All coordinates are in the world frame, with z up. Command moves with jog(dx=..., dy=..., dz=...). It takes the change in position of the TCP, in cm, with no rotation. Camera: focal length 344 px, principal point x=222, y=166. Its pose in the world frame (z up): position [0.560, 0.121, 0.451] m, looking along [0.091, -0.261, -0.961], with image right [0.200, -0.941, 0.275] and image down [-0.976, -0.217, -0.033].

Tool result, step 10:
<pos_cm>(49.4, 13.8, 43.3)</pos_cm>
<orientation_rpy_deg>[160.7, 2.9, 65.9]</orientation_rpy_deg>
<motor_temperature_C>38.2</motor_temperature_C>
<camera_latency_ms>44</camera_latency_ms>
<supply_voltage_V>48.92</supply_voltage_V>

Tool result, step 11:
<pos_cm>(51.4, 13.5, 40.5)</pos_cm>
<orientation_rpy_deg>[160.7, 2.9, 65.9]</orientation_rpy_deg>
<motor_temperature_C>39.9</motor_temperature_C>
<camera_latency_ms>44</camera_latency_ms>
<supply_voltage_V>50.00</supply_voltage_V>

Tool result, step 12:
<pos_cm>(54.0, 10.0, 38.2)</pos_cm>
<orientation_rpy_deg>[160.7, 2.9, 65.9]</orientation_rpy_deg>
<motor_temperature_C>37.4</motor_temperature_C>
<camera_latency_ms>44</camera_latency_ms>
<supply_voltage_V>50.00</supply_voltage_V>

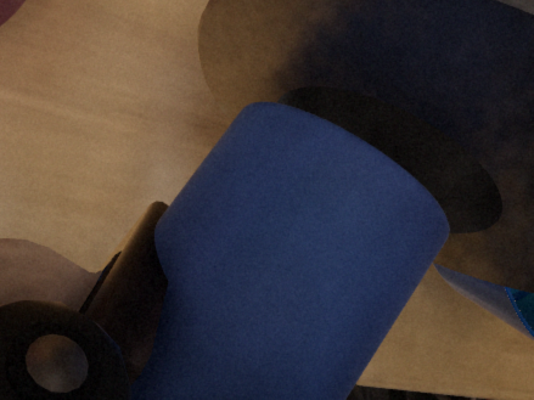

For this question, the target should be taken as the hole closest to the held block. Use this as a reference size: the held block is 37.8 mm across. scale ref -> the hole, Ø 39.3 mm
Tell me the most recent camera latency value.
44 ms

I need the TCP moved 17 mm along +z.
jog(dx=0.0, dy=0.0, dz=1.7)

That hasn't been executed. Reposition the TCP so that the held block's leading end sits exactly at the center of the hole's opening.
jog(dx=0.2, dy=-0.6, dz=0.0)

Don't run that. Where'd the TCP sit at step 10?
(49.4, 13.8, 43.3)
